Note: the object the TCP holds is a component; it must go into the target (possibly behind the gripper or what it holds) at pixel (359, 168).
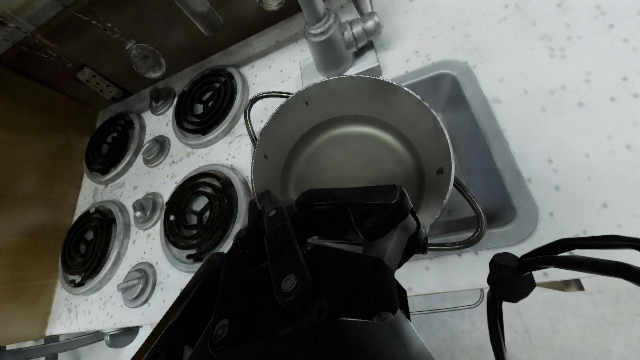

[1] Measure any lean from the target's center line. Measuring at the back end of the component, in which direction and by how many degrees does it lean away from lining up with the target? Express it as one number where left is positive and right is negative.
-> -12°

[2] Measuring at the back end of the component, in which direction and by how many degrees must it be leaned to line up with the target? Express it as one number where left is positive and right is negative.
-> +12°

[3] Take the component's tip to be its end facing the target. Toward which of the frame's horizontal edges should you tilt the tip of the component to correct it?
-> Toward the bottom edge

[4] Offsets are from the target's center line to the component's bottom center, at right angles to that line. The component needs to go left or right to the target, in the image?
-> Right

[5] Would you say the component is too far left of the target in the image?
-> Yes

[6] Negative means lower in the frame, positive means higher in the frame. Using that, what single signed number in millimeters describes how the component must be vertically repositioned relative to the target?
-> +25.7 mm

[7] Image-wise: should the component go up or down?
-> Up
